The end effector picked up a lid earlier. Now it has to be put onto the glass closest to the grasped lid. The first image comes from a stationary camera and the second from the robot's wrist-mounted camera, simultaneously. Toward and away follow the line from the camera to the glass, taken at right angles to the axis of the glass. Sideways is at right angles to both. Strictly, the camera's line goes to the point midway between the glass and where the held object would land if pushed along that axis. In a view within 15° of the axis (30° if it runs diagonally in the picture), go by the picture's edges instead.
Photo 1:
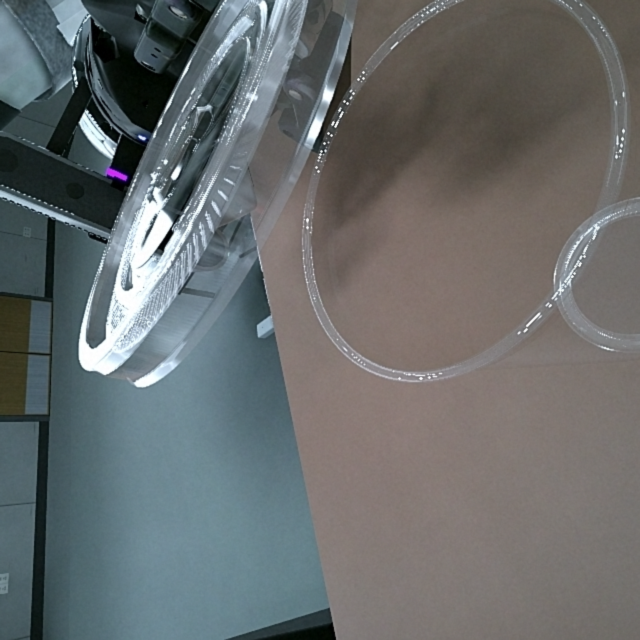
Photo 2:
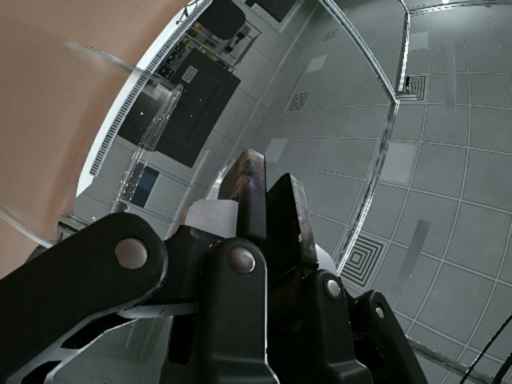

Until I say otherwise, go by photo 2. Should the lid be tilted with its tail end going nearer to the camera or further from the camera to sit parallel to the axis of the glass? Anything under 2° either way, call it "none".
further

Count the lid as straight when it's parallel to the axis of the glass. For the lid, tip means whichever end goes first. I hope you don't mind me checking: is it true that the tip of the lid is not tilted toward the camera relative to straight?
Yes

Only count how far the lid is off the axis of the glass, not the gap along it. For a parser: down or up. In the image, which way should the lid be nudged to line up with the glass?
up

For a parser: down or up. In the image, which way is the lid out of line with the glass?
down

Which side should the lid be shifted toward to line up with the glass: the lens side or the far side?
the far side

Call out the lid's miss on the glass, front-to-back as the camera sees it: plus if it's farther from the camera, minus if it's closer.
-1 mm

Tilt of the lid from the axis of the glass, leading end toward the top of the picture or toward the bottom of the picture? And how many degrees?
0°

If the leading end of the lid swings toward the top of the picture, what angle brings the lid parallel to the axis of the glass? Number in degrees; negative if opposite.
0
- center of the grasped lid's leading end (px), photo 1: (215, 174)
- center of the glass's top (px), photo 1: (411, 186)
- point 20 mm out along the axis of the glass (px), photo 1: (351, 161)
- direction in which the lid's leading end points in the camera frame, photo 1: [0.79, 0.35, 0.50]
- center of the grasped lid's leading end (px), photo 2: (195, 246)
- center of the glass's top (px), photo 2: (131, 177)
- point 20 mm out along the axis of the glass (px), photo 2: (167, 193)
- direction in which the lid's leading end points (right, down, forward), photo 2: [-0.86, -0.38, -0.33]
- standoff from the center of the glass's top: 44 mm
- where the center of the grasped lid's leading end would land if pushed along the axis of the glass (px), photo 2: (116, 216)
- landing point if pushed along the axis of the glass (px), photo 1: (358, 220)

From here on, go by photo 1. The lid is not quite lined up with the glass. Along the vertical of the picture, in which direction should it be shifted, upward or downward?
Upward

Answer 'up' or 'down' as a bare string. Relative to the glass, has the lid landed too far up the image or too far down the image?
down
